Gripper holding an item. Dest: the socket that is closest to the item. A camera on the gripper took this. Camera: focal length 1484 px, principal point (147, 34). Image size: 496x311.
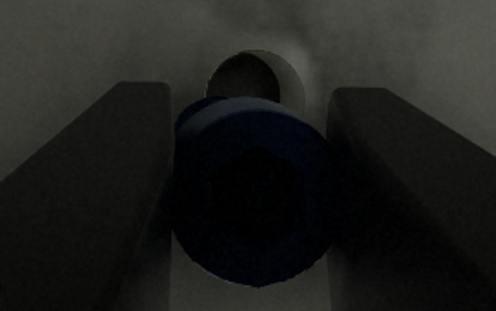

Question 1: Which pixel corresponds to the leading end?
(215, 141)
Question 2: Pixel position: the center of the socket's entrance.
(254, 100)
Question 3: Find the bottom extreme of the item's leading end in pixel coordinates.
(214, 186)
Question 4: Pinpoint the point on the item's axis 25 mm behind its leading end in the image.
(252, 191)
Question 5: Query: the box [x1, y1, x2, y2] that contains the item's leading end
[169, 94, 261, 186]
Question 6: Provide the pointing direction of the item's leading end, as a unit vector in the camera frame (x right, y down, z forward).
[-0.06, -0.07, 1.00]
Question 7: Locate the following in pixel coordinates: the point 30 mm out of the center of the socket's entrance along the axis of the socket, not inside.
(314, 113)
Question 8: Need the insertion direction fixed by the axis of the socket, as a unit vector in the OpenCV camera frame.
[-0.07, 0.01, 1.00]
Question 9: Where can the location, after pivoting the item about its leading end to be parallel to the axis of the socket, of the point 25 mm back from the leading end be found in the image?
(254, 161)
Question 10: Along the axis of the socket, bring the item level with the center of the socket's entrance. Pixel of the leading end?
(213, 139)
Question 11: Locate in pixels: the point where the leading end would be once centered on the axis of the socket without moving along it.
(257, 101)
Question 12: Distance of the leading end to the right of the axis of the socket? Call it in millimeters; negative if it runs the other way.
-4
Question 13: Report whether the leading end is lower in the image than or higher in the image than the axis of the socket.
lower
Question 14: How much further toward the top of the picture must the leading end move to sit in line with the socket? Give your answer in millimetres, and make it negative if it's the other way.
4
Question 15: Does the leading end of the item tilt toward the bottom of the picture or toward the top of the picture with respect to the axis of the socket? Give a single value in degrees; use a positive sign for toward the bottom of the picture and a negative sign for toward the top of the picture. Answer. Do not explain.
-5
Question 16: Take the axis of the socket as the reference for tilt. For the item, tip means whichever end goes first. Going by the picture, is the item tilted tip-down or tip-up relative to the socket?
tip-up
